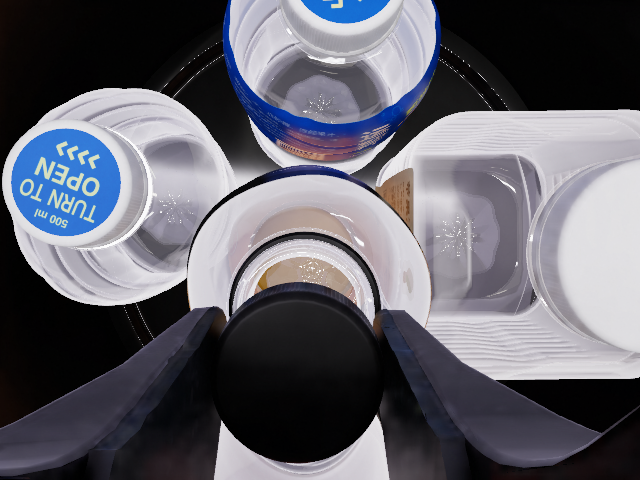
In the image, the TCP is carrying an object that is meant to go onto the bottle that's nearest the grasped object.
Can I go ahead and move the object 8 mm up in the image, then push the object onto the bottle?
Not yet. Swing the object's rear end 3° up in the image, pivoting on its leading end. Then make that move, and slide it straight on.
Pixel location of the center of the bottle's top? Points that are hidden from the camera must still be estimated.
(302, 314)
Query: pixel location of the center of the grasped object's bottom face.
(298, 363)
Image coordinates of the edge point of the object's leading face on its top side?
(298, 281)
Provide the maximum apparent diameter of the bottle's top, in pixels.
133 px
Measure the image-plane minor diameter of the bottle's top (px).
129 px
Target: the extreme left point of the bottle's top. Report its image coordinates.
(236, 314)
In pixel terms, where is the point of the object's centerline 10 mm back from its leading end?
(297, 377)
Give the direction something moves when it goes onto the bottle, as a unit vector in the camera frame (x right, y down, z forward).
[0.00, -0.02, 1.00]
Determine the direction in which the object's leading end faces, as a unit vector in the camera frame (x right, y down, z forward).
[0.00, -0.07, 1.00]
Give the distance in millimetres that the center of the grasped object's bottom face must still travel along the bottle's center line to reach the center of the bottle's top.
Can't tell exactly when looking along the axis: probably 0 to 13 mm. A look from the side would help.
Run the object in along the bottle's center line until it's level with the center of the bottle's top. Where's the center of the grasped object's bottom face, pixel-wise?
(299, 359)
